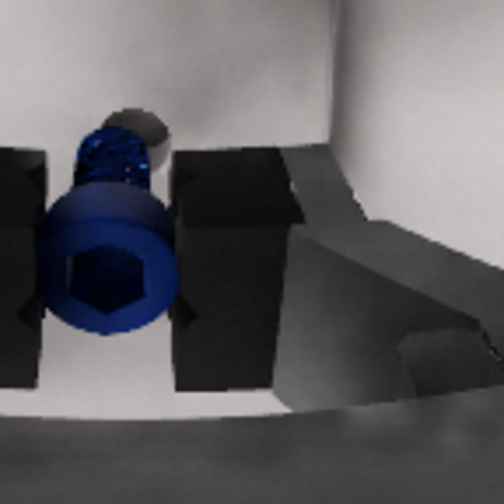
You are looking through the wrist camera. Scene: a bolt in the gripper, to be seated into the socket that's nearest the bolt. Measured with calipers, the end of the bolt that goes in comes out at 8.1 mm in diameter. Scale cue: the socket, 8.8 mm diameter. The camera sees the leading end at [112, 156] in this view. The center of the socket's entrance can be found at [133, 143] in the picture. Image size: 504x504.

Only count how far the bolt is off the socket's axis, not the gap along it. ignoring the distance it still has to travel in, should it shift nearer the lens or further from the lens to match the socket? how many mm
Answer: further from the lens, 1.1 mm
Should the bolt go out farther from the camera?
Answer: Yes
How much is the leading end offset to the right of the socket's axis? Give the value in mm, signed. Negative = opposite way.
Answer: -1.9
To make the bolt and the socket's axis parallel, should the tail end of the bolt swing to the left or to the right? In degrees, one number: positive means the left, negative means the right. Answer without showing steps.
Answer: 6
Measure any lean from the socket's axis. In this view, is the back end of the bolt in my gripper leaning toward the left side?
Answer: No
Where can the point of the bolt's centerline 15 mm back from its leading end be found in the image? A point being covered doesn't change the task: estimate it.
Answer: [109, 213]
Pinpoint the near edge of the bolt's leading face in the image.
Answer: [122, 124]
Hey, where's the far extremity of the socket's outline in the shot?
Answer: [123, 174]
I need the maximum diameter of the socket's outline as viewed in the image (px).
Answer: 74
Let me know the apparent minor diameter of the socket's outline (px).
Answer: 66
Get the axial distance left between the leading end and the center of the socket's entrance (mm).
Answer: 8.5
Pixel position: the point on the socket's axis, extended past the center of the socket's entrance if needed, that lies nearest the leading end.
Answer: [126, 169]
